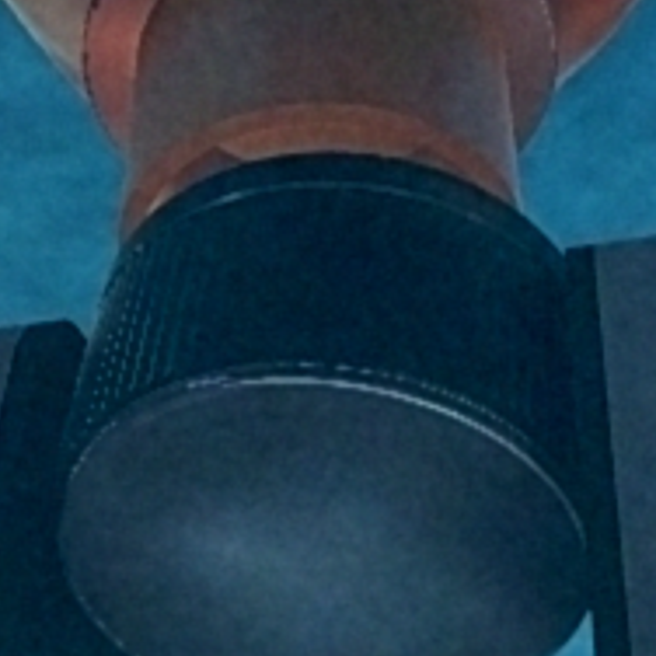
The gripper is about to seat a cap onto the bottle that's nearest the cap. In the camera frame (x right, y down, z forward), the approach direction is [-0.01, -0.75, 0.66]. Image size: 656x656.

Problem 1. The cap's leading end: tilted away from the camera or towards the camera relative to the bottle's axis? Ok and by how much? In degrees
away, 7°
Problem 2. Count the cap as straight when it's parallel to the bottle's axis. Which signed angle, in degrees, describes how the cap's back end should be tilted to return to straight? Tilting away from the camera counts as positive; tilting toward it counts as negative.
+7°
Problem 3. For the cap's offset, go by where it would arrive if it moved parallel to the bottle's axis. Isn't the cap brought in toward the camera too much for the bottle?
No
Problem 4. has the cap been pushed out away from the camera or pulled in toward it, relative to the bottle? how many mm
pushed out away from the camera, 2.1 mm
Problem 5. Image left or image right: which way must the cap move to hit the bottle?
Image left
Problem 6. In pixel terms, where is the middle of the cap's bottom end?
(345, 349)
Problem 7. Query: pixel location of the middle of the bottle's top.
(321, 254)
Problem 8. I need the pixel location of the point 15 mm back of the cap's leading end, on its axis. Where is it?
(325, 540)
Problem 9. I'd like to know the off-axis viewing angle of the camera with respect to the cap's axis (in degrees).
43°
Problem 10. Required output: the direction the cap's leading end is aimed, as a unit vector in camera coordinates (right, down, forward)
[0.07, -0.66, 0.75]
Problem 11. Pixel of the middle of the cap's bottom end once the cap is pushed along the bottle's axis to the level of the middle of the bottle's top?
(344, 277)
